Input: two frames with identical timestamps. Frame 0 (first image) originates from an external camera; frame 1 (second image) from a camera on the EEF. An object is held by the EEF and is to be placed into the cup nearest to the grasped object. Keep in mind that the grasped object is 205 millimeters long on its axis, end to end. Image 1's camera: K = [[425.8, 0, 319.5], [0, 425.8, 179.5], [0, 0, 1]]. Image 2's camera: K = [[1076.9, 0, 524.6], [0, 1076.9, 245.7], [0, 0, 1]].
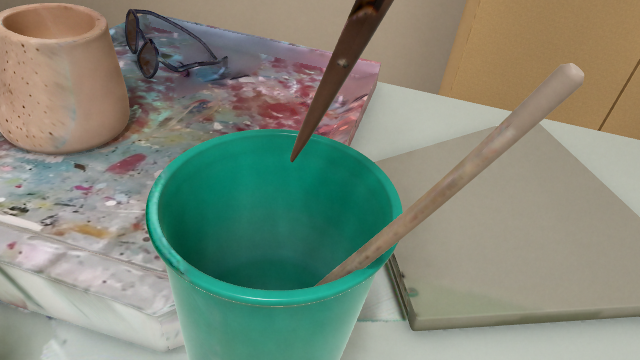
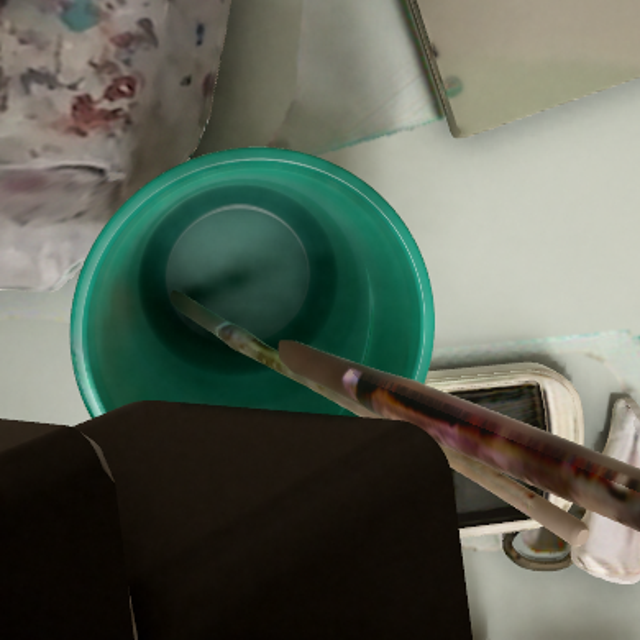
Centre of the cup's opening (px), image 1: (279, 194)
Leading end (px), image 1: (292, 157)
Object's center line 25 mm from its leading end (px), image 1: (326, 93)
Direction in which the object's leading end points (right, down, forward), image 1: [-0.41, 0.68, 0.61]
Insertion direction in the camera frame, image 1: [-0.11, 0.79, 0.60]
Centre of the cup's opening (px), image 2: (259, 330)
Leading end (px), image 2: (281, 351)
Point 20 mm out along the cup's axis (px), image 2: (263, 343)
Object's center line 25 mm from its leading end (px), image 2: (327, 370)
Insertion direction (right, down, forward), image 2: [-0.28, -0.07, 0.96]
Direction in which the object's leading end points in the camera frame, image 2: [-0.57, -0.08, 0.82]
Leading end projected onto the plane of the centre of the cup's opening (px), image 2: (277, 339)
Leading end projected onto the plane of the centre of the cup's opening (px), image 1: (288, 200)

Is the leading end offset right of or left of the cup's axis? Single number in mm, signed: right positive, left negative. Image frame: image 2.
4.1

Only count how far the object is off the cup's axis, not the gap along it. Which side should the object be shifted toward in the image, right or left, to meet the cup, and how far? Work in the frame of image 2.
Left, 4.1 mm

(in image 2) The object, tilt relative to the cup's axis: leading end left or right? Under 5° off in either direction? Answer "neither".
Left

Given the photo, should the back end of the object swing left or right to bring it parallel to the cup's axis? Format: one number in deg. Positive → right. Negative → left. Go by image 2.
-18

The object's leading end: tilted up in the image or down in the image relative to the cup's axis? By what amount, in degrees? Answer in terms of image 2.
1° up

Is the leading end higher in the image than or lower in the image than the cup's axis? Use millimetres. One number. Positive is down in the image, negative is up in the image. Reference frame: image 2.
2.3

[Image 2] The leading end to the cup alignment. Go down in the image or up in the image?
Up

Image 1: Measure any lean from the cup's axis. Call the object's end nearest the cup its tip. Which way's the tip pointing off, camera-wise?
Away from the camera.

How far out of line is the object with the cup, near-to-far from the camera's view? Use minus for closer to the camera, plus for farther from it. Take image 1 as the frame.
-3.1 mm

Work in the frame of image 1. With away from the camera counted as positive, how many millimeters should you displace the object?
3.1 mm
